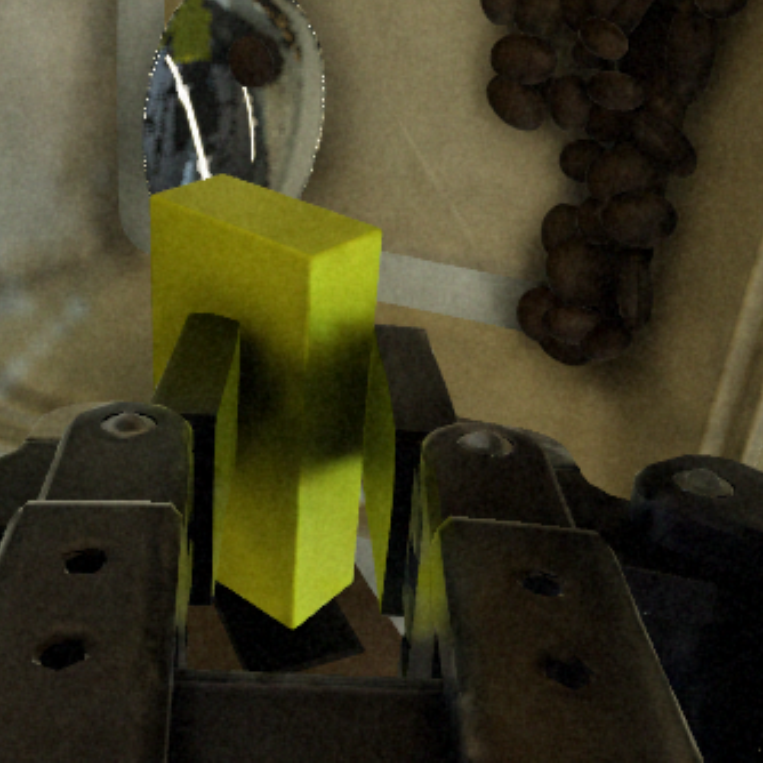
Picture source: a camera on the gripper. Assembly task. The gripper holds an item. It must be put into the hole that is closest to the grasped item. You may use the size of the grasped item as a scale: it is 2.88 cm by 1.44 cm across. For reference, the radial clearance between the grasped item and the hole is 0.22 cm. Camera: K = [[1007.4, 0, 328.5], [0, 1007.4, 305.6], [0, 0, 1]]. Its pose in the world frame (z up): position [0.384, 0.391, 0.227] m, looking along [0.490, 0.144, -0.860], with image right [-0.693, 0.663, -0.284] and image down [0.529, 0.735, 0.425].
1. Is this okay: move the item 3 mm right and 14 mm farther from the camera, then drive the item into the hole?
Not yet. Roll the item 28° clockwise, as seen from its rear end. Then make that move, and slide it straight in.

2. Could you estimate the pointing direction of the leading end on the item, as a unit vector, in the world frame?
[0.73, 0.68, 0.02]

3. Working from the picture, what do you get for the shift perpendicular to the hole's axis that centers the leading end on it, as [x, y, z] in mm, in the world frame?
[1.1, -1.2, -14.7]

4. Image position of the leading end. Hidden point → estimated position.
(253, 562)

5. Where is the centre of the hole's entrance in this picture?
(271, 594)

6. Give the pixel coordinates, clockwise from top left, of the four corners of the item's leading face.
(155, 543), (219, 502), (354, 582), (293, 633)

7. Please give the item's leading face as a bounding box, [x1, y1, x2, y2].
[155, 502, 354, 633]

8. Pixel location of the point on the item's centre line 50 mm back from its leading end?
(262, 269)

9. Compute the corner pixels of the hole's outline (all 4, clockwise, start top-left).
(193, 547), (286, 525), (358, 647), (251, 677)

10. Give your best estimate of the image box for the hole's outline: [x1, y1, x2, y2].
[193, 525, 358, 677]

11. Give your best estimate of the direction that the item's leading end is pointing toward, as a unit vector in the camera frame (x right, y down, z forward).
[-0.06, 0.90, 0.44]

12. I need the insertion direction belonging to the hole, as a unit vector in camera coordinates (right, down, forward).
[-0.05, 0.89, 0.46]

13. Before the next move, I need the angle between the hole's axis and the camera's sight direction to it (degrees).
47°

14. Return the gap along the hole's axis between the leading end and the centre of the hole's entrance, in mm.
20 mm

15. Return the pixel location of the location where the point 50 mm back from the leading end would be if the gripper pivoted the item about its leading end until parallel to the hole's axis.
(260, 272)

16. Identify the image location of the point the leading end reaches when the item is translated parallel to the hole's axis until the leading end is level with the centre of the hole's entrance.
(250, 656)

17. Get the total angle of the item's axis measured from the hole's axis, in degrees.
1°
